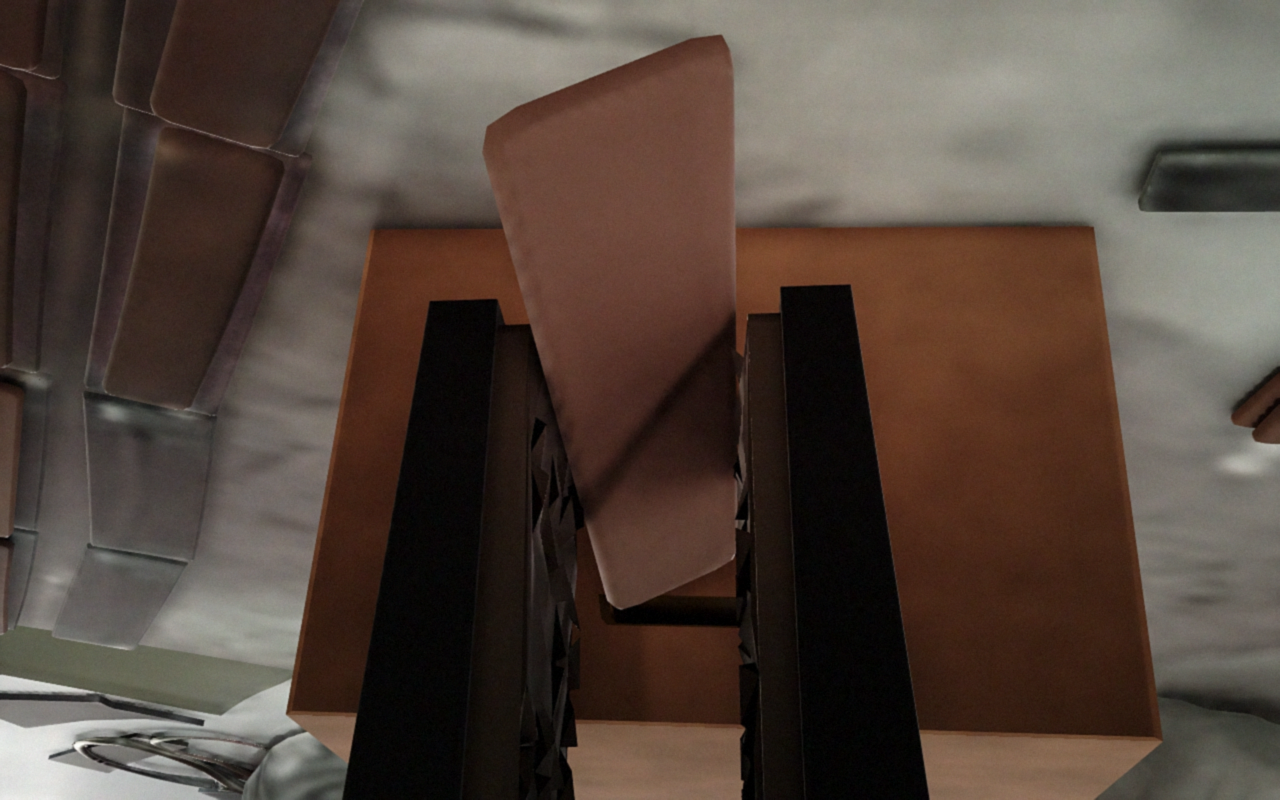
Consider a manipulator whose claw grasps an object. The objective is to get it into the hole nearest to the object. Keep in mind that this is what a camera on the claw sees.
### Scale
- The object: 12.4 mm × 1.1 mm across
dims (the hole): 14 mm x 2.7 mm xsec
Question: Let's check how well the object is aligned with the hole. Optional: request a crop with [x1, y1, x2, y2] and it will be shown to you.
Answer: [470, 270, 870, 670]
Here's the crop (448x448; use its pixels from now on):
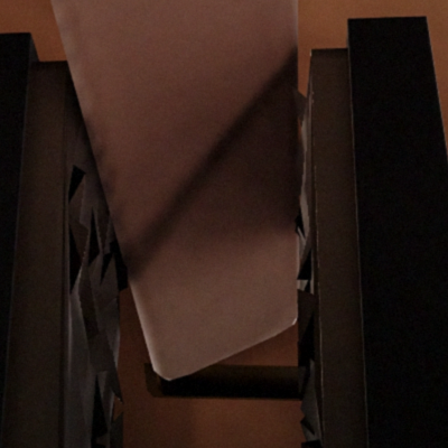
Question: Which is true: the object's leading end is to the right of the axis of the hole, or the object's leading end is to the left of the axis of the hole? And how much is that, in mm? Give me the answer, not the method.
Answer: 0 mm
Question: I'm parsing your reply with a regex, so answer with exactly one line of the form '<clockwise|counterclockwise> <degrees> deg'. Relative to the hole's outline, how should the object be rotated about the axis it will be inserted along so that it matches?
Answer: clockwise 27 deg
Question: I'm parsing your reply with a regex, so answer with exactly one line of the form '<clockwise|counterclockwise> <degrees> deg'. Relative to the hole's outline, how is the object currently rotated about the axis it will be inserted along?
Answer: counterclockwise 27 deg
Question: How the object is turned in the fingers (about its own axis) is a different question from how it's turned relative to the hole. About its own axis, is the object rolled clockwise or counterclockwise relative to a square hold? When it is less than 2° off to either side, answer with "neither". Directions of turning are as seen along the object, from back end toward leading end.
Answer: Counterclockwise
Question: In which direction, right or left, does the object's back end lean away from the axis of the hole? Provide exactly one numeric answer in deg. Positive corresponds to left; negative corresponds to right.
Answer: 0
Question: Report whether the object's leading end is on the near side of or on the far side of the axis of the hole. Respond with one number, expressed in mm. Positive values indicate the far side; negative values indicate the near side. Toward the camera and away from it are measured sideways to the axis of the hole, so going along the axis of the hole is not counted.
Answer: 0
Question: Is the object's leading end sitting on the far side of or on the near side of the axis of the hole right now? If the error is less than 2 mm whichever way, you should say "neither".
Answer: neither
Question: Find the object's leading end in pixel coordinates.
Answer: (230,352)
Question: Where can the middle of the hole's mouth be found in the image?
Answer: (236,382)
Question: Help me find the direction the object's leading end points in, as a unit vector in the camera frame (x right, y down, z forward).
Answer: [0.07, 0.46, 0.88]
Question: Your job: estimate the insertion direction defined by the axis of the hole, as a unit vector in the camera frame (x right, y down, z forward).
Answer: [0.08, 0.46, 0.88]
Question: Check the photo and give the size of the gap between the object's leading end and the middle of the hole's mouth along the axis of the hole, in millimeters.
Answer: 9 mm
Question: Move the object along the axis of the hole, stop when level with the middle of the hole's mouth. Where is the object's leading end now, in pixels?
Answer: (236,387)
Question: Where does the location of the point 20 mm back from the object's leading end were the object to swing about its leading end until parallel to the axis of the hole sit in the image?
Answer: (214,250)
